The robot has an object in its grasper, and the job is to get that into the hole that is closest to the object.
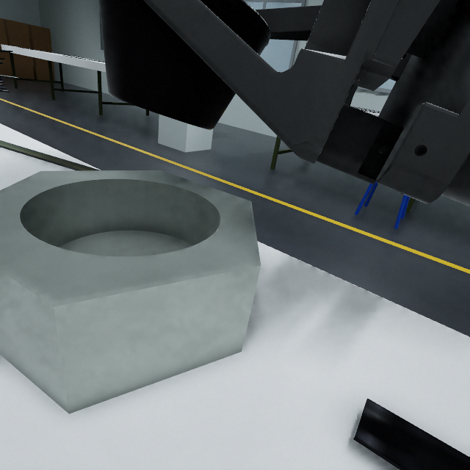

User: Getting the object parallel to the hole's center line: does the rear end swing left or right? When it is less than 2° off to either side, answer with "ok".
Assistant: Left

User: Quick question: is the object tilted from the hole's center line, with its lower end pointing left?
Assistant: Yes

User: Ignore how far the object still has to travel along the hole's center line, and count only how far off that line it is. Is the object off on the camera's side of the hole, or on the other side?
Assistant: the other side

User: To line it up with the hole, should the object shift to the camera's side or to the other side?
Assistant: the camera's side

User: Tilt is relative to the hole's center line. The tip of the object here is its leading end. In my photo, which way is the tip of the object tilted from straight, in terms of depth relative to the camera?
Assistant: Toward the camera

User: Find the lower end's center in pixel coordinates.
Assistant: (163, 113)

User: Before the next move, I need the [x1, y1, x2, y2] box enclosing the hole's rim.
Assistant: [19, 179, 220, 256]

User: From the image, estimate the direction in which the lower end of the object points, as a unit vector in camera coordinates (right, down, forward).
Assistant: [-0.32, 0.89, 0.32]

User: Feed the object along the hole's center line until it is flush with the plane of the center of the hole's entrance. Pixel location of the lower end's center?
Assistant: (160, 175)
